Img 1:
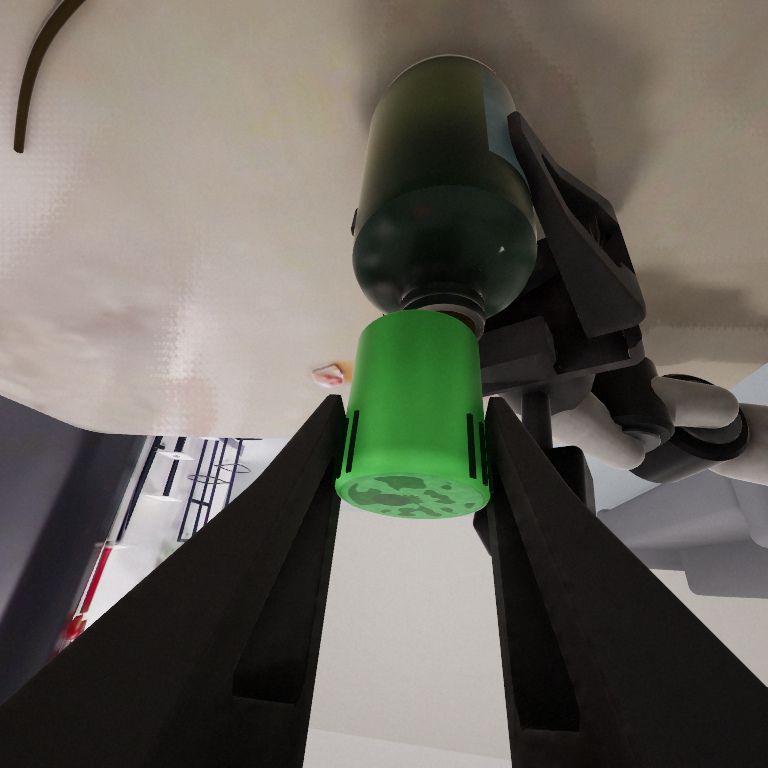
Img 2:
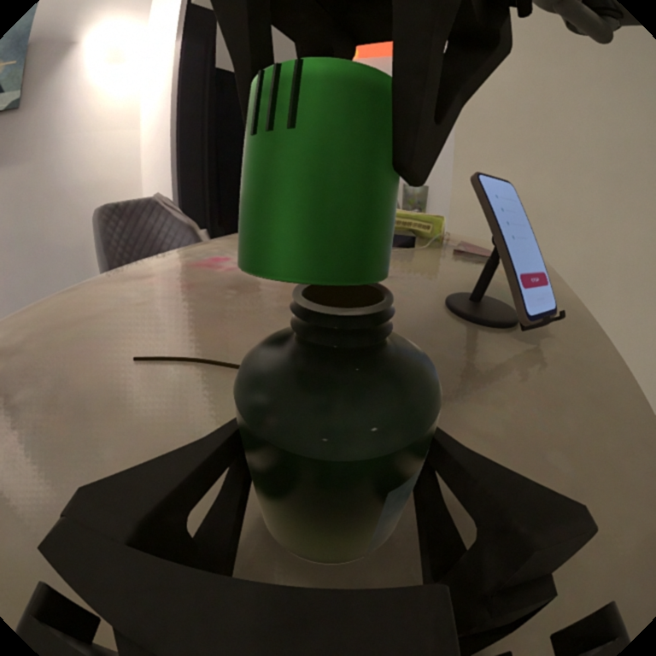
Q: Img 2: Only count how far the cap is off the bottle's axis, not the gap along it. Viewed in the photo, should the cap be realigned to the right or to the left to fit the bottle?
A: Right

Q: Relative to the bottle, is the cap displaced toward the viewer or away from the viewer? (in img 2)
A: Away from the viewer

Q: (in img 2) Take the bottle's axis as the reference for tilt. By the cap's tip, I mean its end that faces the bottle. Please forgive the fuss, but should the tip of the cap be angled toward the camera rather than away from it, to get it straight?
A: No

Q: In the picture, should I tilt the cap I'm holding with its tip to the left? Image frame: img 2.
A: No

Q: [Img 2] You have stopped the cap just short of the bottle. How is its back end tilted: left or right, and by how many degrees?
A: Right, 3°

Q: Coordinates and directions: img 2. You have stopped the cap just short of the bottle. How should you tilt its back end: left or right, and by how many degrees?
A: Left, 3°
